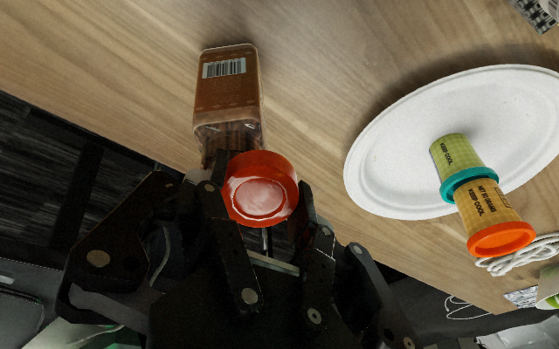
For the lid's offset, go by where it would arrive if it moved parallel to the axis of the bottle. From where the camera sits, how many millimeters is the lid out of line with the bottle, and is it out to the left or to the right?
16 mm, to the right
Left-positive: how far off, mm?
-16 mm
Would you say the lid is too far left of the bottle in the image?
No
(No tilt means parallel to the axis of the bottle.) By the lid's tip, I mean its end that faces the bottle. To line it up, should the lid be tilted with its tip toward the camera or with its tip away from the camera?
Tilt it 16.6° with its tip toward the camera.
